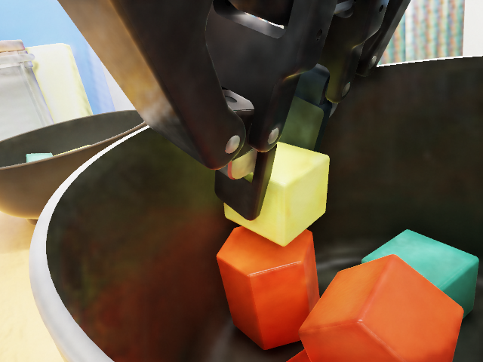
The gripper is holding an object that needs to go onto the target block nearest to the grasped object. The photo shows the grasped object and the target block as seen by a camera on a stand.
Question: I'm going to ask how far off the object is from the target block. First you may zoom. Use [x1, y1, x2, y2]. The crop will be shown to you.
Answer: [150, 70, 380, 300]
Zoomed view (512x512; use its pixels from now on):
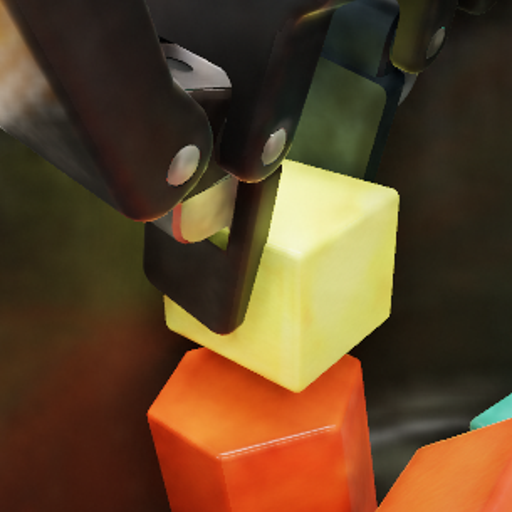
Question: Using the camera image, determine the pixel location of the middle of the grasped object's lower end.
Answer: [277, 324]
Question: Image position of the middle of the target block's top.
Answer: [254, 384]
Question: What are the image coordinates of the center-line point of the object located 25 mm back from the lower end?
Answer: [277, 210]
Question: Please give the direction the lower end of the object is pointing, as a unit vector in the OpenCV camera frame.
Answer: [0.05, 0.87, 0.48]
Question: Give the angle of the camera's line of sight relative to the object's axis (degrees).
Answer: 55°
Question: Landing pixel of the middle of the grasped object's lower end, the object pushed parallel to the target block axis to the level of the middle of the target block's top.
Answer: [282, 353]
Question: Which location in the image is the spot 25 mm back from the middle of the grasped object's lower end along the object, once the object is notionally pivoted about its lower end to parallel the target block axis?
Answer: [258, 207]
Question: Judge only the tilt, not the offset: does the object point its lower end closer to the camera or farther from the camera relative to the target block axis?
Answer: Farther
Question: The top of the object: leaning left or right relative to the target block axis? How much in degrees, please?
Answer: Right, 7°
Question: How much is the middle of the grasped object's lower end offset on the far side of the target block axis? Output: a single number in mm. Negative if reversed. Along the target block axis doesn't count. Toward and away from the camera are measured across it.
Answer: 9.2
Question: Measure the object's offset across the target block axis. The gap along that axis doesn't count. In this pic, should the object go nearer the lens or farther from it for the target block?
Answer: Nearer
